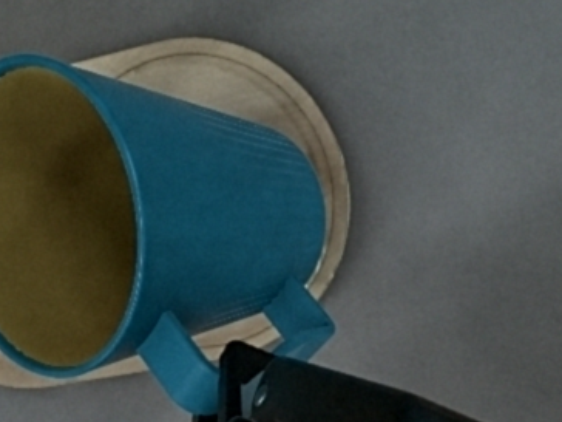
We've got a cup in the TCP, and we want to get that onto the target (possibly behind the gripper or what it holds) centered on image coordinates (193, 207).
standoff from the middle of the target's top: 26.0 mm
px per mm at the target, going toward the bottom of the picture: 2.4
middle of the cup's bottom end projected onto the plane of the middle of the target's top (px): [263, 221]

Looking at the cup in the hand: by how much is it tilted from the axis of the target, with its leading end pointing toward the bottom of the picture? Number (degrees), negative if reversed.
-1

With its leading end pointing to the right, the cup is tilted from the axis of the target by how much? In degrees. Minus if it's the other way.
24

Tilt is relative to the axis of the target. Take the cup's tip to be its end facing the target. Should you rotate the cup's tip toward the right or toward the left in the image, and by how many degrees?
Toward the left, 24°
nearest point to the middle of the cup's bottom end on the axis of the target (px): [173, 205]
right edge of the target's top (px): [335, 207]
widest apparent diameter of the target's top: 296 px
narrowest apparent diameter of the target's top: 273 px
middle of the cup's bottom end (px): [250, 221]
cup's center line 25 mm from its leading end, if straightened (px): [235, 220]

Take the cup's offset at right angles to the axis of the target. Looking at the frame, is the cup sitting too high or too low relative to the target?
Too low

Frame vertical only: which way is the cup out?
Toward the bottom
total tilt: 24 deg
